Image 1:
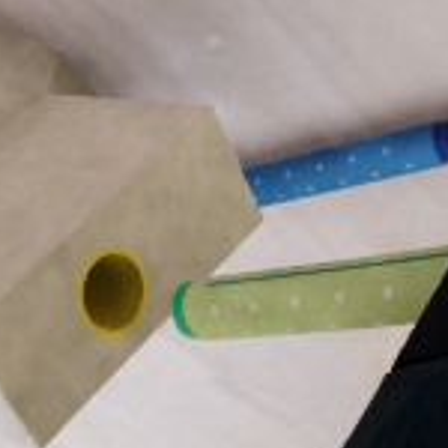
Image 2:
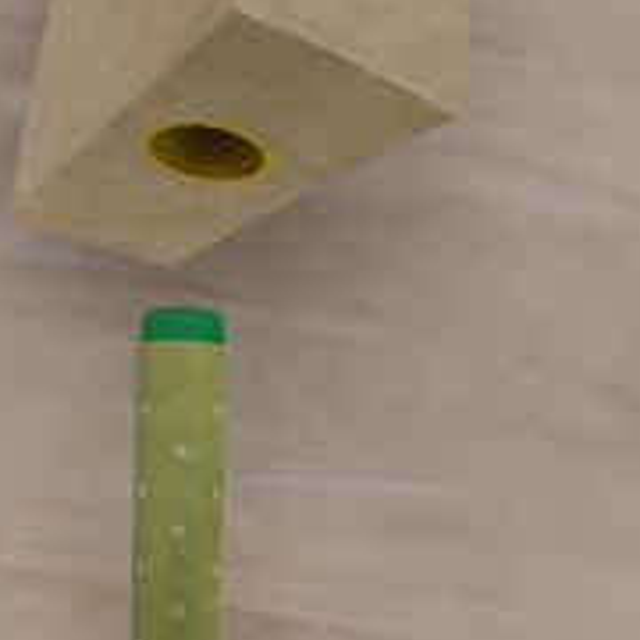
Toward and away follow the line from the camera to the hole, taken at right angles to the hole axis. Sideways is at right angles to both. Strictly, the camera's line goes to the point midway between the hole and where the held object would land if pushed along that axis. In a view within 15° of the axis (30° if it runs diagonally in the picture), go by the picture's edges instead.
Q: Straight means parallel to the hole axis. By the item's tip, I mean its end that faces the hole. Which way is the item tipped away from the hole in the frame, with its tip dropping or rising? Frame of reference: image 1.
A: dropping
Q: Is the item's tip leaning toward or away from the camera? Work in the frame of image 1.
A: It's leaning away from the camera.
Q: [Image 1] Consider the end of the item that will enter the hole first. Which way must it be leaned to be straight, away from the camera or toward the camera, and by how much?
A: Toward the camera, 4°
